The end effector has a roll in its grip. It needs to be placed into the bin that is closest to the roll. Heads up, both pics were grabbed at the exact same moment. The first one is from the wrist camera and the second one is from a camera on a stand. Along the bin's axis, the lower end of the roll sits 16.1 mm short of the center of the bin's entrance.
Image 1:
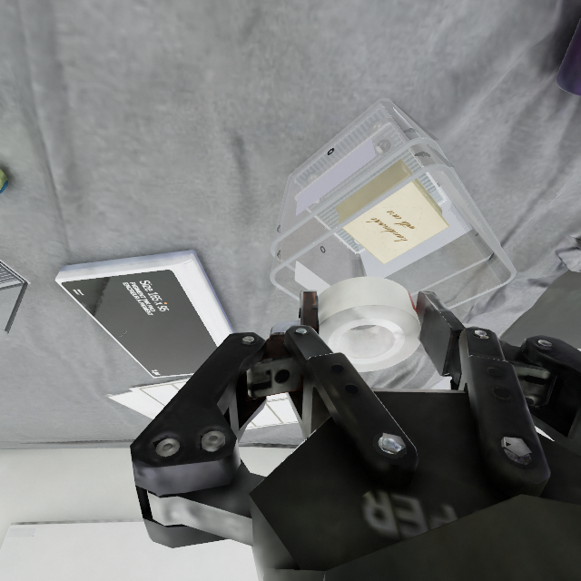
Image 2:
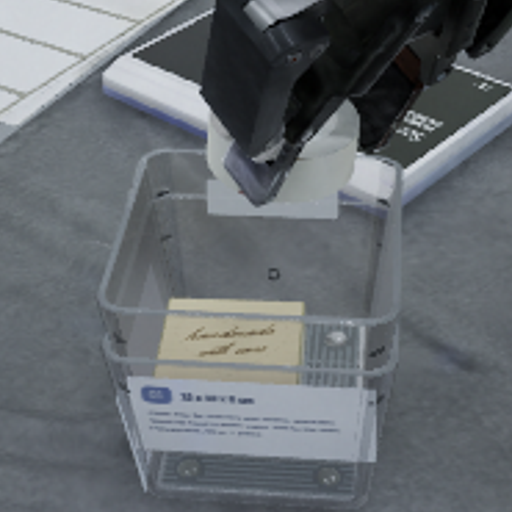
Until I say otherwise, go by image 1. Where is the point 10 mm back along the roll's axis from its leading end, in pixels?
[363, 328]
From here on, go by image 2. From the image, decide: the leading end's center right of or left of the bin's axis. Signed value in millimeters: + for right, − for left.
8.2
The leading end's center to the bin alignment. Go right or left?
Left
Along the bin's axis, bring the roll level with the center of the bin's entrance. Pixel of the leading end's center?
[281, 196]
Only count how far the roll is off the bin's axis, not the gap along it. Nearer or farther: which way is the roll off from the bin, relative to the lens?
Farther
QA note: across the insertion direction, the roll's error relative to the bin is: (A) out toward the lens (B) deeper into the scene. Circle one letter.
B
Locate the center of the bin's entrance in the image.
[259, 227]
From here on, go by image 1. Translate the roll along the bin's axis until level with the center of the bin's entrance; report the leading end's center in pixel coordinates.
[356, 289]
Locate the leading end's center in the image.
[360, 313]
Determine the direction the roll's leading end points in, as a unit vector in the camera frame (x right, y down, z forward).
[0.01, -0.71, 0.71]
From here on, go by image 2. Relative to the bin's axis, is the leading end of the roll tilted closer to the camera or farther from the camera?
Farther
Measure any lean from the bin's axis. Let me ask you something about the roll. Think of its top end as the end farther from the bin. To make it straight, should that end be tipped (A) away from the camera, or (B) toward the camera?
A
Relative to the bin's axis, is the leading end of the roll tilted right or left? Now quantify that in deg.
5° left
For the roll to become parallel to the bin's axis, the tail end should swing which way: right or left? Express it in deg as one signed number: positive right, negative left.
-5
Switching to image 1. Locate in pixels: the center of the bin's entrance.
[393, 277]
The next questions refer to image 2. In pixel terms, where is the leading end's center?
[280, 159]
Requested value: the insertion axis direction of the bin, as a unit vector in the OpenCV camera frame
[0.03, 0.88, 0.47]
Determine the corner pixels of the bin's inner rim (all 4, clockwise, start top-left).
[149, 151], [396, 159], [392, 319], [100, 306]
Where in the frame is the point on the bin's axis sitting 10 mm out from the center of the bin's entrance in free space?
[258, 204]
